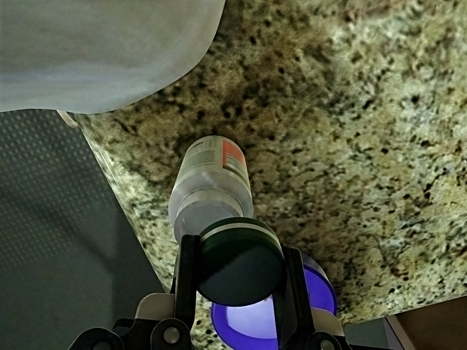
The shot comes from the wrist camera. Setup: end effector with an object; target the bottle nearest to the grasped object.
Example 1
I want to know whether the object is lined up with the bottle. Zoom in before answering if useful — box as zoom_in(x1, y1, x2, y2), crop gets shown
zoom_in(120, 120, 330, 330)
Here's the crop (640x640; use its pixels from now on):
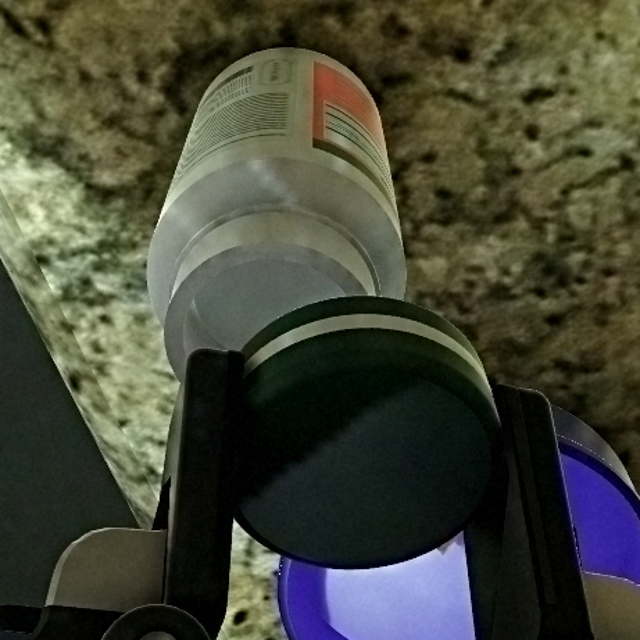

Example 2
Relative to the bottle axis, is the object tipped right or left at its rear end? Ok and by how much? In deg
Right, 3°

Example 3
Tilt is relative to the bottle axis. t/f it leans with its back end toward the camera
false

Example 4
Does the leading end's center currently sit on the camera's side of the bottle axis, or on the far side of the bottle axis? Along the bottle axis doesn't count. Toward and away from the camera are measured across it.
Camera's side
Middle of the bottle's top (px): (272, 338)
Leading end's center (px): (354, 404)
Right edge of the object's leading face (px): (486, 400)
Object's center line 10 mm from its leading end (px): (360, 453)
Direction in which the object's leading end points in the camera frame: [-0.08, -0.47, 0.88]
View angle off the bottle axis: 32°
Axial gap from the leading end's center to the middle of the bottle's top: 27 mm
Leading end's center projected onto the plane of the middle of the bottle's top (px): (348, 310)
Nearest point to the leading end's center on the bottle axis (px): (264, 436)
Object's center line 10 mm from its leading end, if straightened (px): (356, 447)
